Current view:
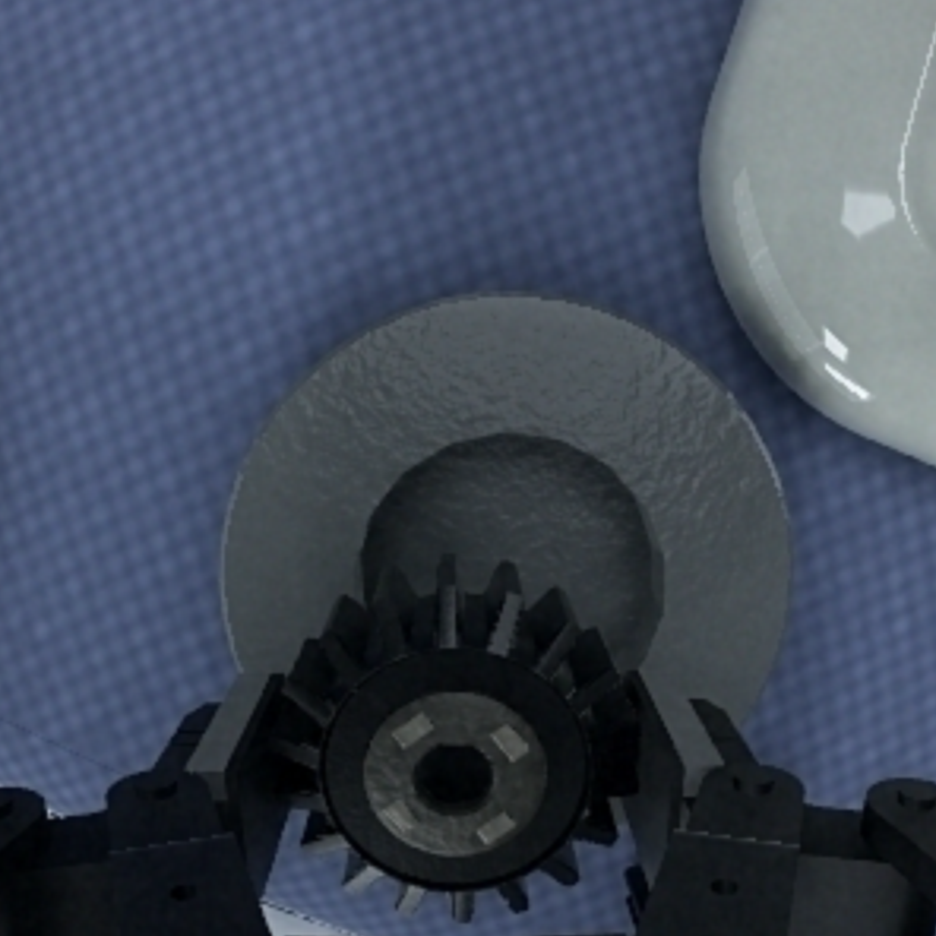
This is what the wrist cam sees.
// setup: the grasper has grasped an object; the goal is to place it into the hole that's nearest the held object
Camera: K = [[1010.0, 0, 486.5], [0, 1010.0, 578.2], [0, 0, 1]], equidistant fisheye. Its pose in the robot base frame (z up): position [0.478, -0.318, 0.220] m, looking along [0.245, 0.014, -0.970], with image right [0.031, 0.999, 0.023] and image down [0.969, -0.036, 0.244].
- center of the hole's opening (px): (510, 590)
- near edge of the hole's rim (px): (501, 432)
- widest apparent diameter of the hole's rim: 313 px
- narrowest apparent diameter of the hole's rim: 299 px
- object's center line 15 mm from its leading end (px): (455, 756)
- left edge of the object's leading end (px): (290, 725)
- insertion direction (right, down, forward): [-0.02, -0.24, 0.97]
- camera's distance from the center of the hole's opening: 17.4 cm
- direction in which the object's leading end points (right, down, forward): [-0.03, -0.25, 0.97]
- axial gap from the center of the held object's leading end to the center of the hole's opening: 21.5 mm
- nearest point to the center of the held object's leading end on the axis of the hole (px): (516, 626)
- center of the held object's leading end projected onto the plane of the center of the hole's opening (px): (456, 670)
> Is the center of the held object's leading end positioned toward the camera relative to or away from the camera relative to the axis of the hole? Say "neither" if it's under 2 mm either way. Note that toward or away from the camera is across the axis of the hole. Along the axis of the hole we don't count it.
away
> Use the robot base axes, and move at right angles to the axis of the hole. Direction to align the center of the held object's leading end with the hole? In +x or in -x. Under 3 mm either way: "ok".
-x
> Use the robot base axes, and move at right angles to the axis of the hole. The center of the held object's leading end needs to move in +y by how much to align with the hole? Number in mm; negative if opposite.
9.9
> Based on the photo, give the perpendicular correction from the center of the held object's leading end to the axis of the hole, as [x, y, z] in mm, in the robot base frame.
[-14.2, 9.9, 0.0]
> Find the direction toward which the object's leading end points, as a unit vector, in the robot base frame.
[-0.01, 0.00, -1.00]
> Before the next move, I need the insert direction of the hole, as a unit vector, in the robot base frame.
[0.00, 0.00, -1.00]
